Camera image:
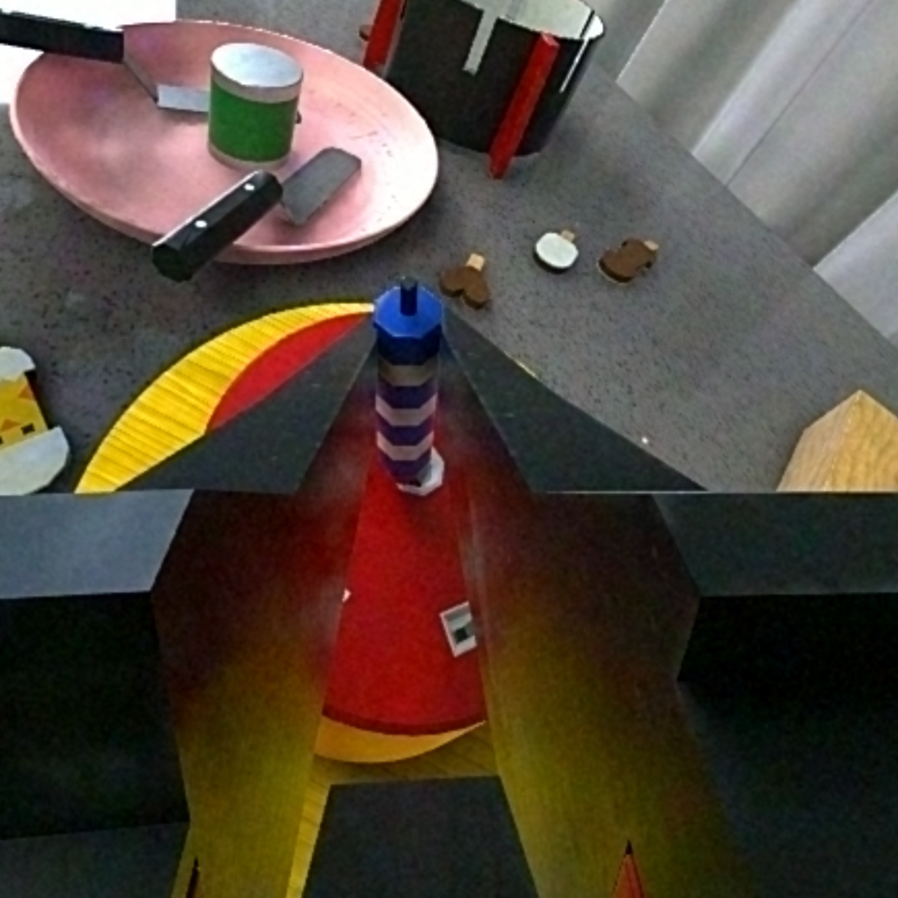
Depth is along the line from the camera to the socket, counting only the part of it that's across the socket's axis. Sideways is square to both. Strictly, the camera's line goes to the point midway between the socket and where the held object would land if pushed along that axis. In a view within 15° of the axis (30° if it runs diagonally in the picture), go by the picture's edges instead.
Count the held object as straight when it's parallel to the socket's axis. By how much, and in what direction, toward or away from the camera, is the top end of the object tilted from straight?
7° toward the camera

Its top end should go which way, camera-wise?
Away from the camera.

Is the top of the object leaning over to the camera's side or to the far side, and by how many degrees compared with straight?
To the camera's side, 7 degrees.

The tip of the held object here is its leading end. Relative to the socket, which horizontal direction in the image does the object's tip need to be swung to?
Left

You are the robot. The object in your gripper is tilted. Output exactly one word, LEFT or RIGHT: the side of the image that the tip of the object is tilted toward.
RIGHT

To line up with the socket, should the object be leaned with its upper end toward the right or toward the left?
Its upper end should be leaned toward the right.

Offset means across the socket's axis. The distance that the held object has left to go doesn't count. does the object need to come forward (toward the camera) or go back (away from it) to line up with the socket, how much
back, 4.6 mm

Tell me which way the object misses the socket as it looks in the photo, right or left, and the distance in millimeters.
Left, 1.7 millimeters

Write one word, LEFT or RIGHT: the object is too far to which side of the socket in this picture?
LEFT
